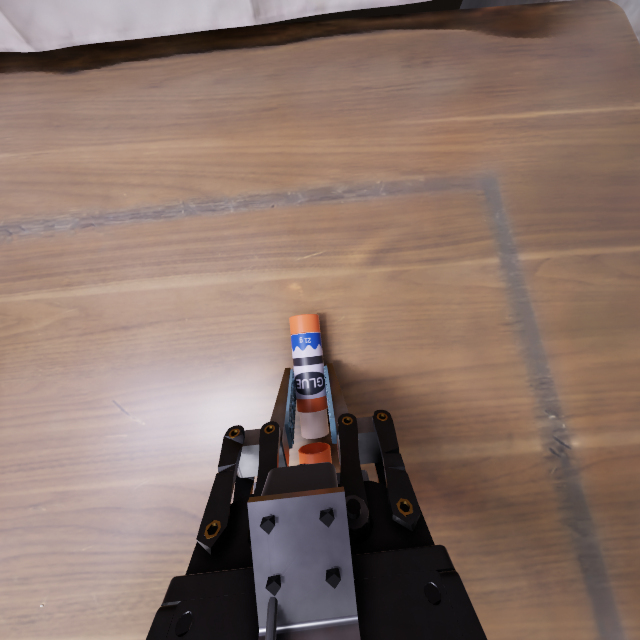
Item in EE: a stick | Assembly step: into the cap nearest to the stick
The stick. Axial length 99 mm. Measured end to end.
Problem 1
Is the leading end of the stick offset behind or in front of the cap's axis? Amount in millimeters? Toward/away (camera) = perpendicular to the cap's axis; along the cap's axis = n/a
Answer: Unclear from this view: somewhere between 2.0 mm in front and 9.0 mm behind. A closer look or another angle would help.
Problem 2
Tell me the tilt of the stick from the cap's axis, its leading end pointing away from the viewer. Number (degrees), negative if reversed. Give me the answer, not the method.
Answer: 3
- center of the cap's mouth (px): [314, 448]
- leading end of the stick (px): [315, 433]
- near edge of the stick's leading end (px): [315, 438]
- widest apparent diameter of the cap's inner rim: 29 px
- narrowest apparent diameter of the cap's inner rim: 10 px
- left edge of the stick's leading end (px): [301, 435]
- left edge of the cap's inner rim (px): [299, 450]
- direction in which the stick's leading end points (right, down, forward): [0.10, 0.99, -0.13]
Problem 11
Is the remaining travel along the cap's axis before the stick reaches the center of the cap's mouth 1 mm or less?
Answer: no
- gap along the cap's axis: 10.3 mm
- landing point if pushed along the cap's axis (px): [316, 446]
